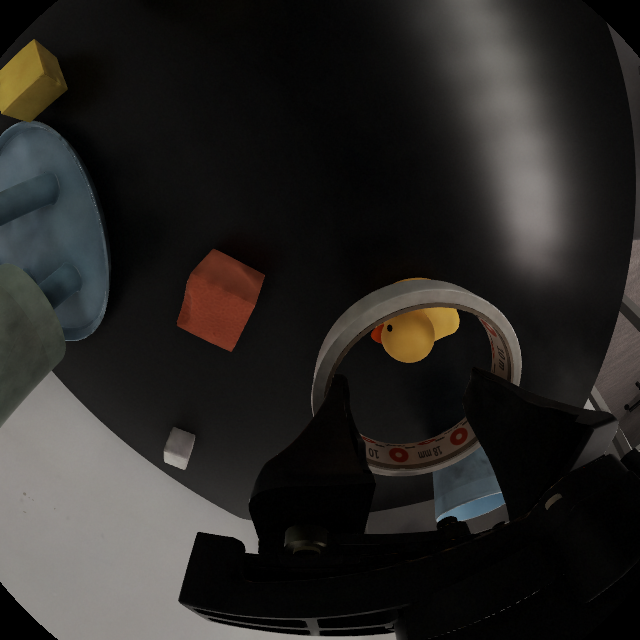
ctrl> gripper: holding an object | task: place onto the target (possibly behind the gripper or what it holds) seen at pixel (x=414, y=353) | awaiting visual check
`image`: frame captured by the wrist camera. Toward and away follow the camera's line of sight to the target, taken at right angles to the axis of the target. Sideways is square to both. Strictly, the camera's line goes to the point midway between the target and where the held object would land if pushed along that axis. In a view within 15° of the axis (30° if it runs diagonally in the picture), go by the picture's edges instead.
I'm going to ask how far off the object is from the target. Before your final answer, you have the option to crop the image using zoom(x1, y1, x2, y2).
zoom(270, 230, 540, 500)
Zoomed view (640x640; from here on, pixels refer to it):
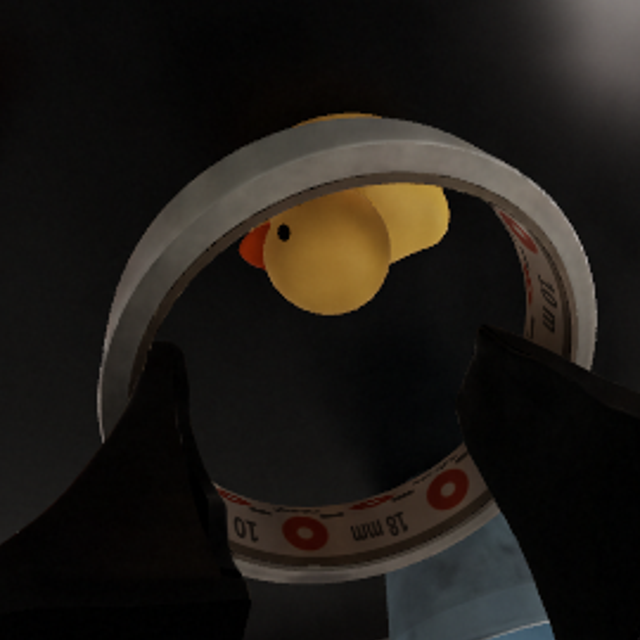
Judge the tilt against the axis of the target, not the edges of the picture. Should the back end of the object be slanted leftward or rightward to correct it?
It should be slanted leftward.
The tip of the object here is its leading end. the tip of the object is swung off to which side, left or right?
left
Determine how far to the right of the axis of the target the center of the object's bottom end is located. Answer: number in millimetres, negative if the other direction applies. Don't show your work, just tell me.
-3.3
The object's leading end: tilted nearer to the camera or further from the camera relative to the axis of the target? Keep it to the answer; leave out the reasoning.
Further
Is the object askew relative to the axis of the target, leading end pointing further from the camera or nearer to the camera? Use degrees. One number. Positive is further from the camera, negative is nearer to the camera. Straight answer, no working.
16
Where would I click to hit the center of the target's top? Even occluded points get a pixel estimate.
(342, 292)
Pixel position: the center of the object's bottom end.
(344, 354)
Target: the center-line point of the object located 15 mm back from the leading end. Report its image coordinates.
(365, 399)
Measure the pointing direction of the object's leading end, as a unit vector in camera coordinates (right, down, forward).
[0.06, -0.32, 0.95]
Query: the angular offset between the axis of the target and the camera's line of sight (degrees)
44 degrees
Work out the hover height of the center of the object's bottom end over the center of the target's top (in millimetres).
16.9 mm
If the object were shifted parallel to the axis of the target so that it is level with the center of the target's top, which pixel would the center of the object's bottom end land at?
(326, 295)
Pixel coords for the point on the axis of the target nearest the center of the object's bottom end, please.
(362, 351)
